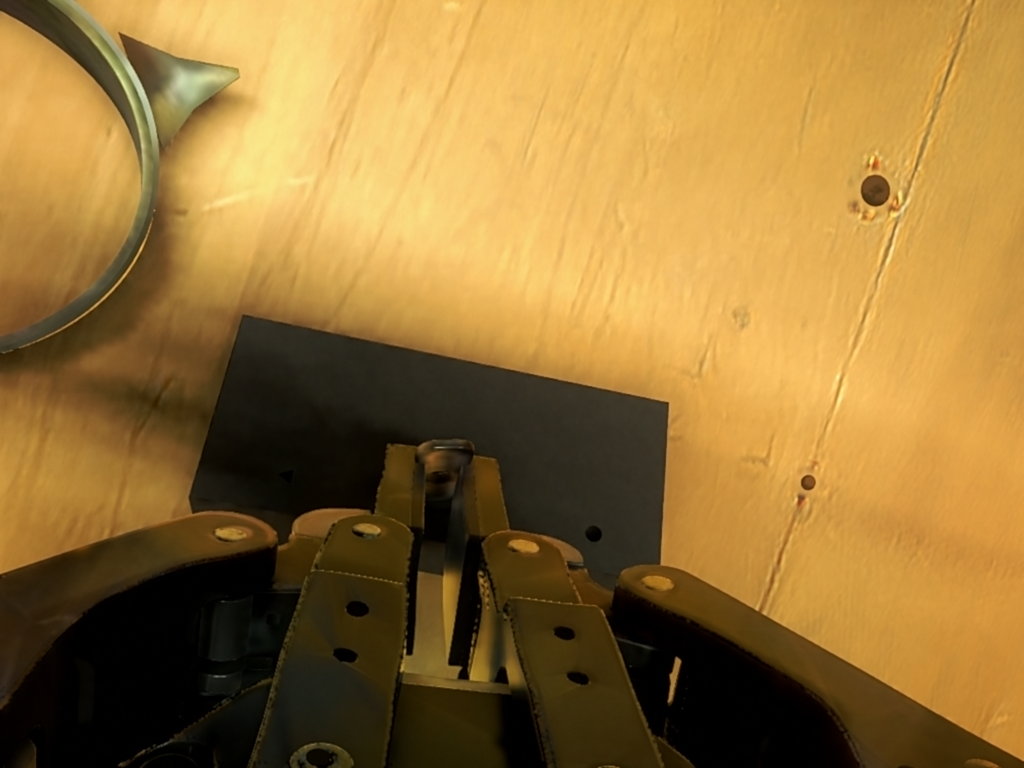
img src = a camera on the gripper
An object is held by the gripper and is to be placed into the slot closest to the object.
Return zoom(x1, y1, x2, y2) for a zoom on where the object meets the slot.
zoom(340, 400, 500, 560)
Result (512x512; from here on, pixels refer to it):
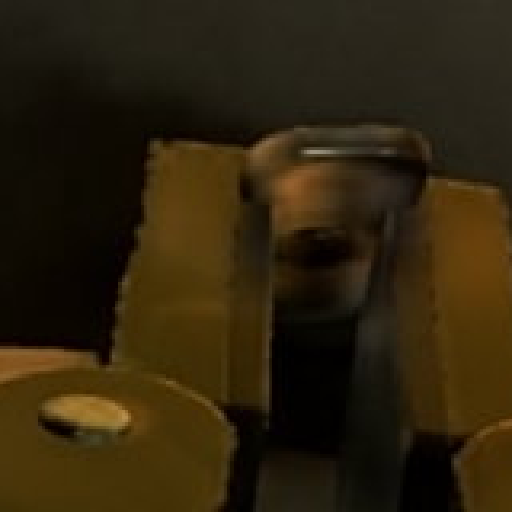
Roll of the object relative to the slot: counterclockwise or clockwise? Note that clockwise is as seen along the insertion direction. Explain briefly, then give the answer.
Across its leading end, its midline runs from (220, 313) to (361, 308)
Matched to the slot, that would run from (221, 298) to (360, 324)
So it's rolled about 13° counterclockwise
Answer: Counterclockwise
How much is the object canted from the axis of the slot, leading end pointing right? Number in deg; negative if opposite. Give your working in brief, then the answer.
Leading end at (291, 311)
20 mm back along its center line: (334, 182)
If it were straight, that would be at (337, 183)
The difference has a component of 3.1 px left
At about 18.4 px/mm, that's 3.1 / 18.4 = 0.2 mm
Its back end leans asin(0.2 / 20) = 1° that way, so its leading end points right
Answer: +1
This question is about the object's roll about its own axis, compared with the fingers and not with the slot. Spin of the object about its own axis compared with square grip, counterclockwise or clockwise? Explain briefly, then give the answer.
Across its leading end, its midline runs from (220, 313) to (361, 308)
Square in the fingers, that would run from (220, 301) to (361, 320)
So it's rolled about 10° counterclockwise
Answer: Counterclockwise
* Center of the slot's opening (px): (330, 336)
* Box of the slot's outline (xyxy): [231, 292, 428, 381]
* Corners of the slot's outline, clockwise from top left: (240, 292), (428, 328), (420, 381), (231, 345)
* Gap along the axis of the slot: 2.1 mm
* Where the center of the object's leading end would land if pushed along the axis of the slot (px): (287, 323)
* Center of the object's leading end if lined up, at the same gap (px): (335, 324)
